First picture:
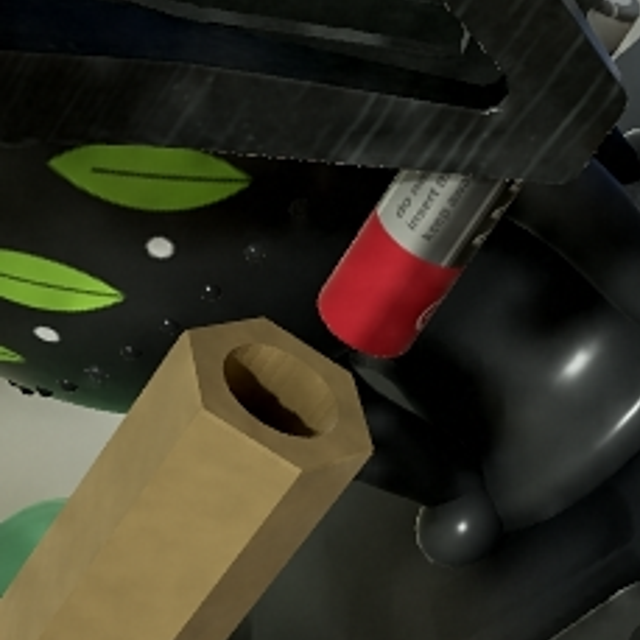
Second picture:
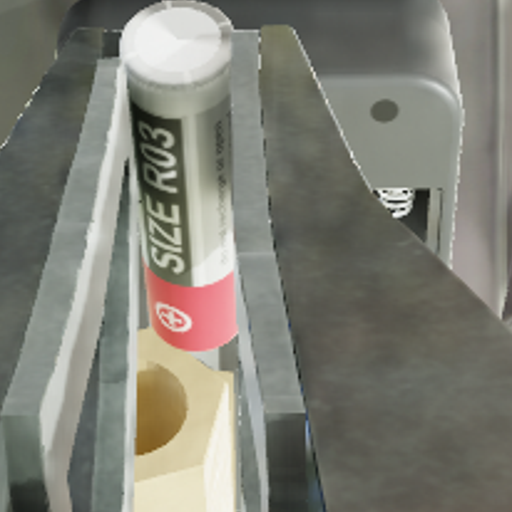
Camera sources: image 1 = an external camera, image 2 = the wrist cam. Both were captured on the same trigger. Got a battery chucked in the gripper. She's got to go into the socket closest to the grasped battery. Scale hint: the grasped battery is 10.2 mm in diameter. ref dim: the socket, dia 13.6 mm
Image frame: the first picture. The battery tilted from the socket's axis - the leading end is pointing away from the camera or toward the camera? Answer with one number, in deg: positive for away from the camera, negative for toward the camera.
0
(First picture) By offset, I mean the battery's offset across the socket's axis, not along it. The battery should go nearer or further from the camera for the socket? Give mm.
Further, 8 mm.
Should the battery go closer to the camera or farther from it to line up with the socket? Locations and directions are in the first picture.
Farther
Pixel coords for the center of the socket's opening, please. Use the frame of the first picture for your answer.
x=281, y=390
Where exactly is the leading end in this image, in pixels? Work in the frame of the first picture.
x=356, y=332
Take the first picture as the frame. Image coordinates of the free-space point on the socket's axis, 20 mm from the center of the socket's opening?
x=377, y=258
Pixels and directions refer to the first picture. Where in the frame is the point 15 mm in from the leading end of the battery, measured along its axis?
x=431, y=222
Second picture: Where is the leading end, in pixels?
x=197, y=320
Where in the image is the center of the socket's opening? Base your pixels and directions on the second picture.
x=128, y=406
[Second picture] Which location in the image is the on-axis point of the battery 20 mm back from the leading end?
x=189, y=208
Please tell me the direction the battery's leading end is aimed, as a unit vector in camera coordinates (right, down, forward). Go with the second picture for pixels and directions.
[0.09, 0.54, 0.84]
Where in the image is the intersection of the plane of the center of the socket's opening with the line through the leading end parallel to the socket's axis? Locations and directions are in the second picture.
x=202, y=404
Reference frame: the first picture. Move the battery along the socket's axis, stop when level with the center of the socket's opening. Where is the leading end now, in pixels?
x=275, y=441
